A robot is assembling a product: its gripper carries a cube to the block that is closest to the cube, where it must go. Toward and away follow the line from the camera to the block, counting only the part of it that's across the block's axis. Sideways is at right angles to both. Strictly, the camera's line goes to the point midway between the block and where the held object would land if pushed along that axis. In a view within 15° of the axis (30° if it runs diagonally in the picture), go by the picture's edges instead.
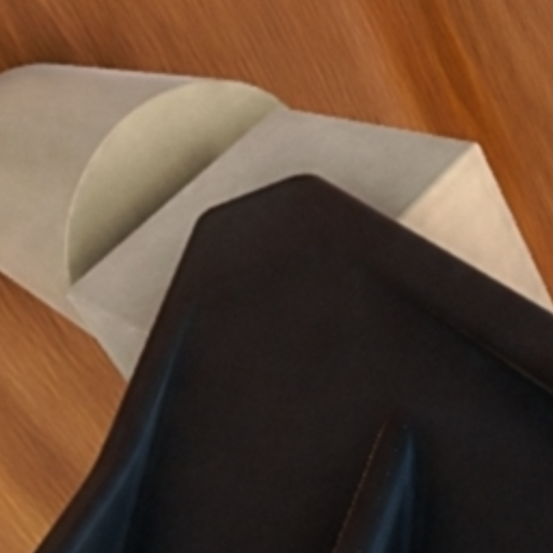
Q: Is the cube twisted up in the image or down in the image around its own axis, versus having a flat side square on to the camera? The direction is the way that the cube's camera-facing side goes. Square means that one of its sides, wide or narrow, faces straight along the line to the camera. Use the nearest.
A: up
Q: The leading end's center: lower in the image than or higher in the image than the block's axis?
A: lower
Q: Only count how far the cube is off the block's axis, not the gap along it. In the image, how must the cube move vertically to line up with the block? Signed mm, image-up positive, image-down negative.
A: +5 mm
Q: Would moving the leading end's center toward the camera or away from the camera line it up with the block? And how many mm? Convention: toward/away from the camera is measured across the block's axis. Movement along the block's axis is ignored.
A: toward, 4 mm
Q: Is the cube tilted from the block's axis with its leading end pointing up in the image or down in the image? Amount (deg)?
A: down, 4.7°
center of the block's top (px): (206, 228)
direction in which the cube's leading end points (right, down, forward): [-0.60, -0.13, 0.79]
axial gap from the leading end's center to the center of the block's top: 7 mm
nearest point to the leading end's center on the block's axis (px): (244, 248)
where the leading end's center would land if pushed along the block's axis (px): (206, 282)
